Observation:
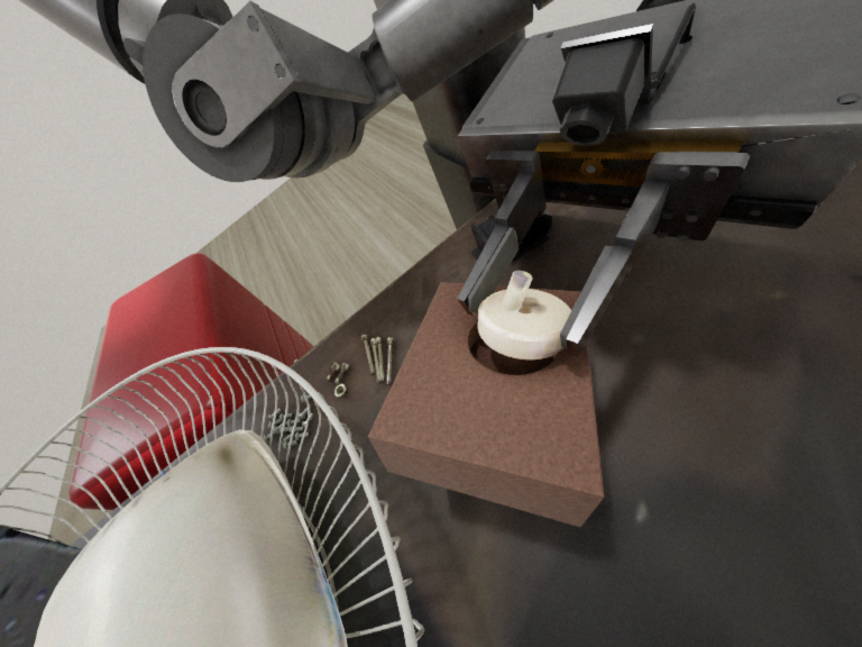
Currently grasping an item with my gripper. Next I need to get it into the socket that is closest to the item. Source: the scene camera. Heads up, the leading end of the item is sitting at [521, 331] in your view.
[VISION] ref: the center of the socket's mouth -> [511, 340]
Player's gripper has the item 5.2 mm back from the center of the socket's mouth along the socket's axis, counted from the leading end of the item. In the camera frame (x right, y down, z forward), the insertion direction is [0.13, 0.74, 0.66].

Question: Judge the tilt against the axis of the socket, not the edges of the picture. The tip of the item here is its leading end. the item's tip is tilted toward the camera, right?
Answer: yes
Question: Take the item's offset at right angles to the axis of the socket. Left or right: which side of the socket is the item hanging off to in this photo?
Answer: right
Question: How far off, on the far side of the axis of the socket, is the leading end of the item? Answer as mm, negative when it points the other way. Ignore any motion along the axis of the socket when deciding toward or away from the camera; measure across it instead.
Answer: +2
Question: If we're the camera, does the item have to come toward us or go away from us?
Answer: toward us
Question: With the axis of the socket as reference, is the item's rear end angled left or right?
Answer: Right
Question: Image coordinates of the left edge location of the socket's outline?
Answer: [468, 335]
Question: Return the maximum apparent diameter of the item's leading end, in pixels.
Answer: 91 px
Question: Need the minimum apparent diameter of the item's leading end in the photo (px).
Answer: 53 px
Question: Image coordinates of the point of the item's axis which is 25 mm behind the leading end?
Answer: [528, 283]
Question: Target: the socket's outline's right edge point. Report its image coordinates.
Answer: [558, 344]
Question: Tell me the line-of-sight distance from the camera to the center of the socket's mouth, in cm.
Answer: 14.5 cm
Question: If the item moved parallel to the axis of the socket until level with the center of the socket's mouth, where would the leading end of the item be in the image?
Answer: [521, 338]
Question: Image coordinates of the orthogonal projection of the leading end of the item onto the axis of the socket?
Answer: [511, 332]
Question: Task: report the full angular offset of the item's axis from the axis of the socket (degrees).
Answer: 7 deg
